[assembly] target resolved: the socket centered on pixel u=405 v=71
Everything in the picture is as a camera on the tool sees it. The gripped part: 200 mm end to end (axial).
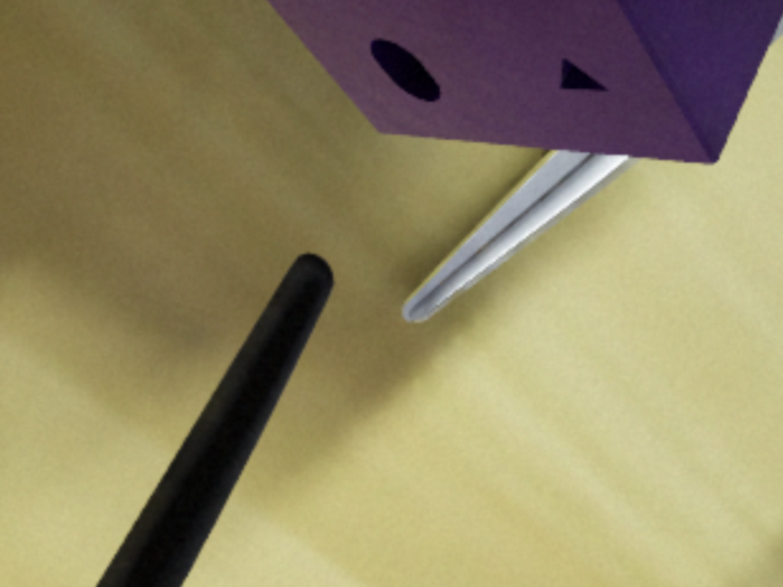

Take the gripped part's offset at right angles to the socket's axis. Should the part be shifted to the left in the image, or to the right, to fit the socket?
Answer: It should be shifted to the left.

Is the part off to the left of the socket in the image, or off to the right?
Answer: It's off to the right.

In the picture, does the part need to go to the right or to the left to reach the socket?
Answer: It needs to go to the left.

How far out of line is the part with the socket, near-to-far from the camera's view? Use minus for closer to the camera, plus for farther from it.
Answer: +6.3 mm
